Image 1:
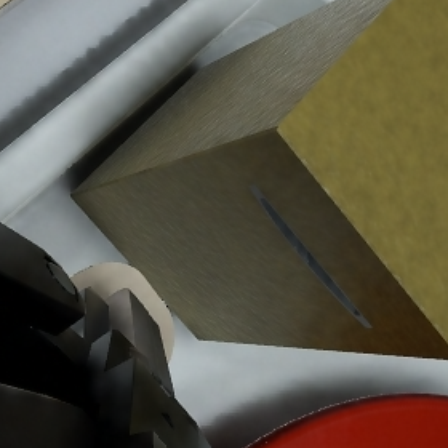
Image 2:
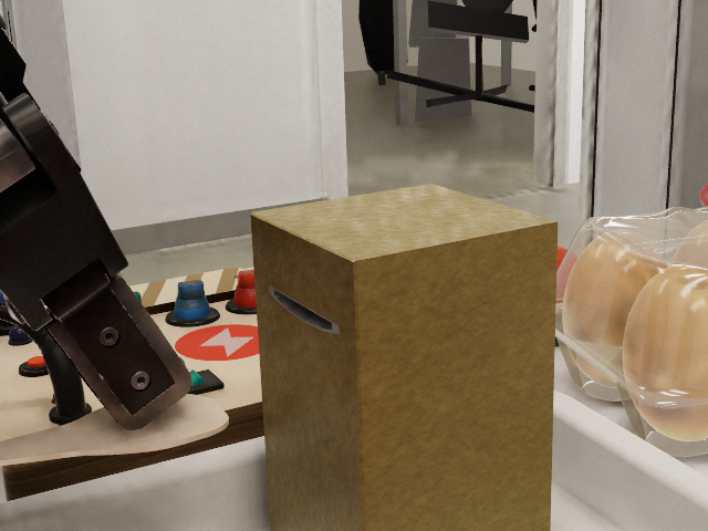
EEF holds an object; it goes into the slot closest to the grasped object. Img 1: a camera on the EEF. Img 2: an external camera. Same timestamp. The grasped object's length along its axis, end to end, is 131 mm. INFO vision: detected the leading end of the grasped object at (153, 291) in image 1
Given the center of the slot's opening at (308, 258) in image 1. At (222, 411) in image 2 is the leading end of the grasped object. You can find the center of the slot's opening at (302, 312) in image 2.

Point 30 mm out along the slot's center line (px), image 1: (217, 374)
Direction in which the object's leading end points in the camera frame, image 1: [0.63, -0.57, 0.53]
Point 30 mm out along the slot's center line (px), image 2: (191, 336)
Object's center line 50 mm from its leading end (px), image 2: (25, 445)
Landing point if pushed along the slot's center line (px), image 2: (288, 394)
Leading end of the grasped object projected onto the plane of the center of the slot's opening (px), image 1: (208, 228)

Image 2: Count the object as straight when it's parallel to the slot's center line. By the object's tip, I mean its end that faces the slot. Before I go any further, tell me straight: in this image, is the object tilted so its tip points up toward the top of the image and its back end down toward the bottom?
No

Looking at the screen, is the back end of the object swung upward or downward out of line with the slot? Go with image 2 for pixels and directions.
upward

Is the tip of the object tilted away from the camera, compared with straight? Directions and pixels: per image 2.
No

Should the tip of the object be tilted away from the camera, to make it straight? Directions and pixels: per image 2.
Yes

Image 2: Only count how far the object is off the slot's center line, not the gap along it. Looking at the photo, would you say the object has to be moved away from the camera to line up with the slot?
No
